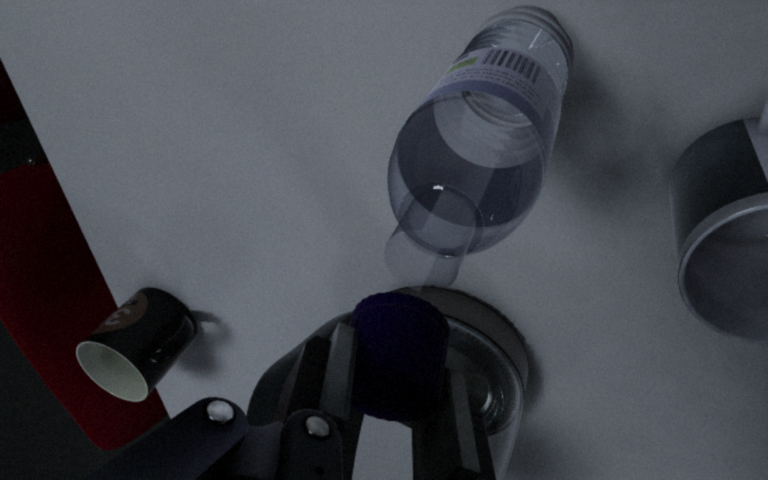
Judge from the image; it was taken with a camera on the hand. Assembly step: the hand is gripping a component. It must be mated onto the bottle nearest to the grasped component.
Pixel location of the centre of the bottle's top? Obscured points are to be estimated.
(439, 223)

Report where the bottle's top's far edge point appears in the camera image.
(425, 254)

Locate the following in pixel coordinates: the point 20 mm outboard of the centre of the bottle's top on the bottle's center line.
(423, 256)

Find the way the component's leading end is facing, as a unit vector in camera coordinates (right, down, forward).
[0.20, -0.70, 0.69]

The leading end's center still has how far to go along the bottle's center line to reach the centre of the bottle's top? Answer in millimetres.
43 mm

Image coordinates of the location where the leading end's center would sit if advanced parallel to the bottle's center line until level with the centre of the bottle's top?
(438, 243)

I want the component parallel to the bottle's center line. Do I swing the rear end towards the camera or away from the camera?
towards

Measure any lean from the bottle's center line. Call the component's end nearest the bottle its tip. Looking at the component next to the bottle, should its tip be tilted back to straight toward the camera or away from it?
Its tip should be tilted back away from the camera.

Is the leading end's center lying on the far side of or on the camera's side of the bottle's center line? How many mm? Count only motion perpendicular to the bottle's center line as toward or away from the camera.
8 mm to the far side

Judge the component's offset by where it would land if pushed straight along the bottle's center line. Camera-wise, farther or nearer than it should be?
Farther

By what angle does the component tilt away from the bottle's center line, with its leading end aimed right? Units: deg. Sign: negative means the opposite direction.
-10

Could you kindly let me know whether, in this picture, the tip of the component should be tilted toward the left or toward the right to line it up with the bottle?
The tip should be tilted toward the right.

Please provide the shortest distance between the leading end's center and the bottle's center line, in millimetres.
9
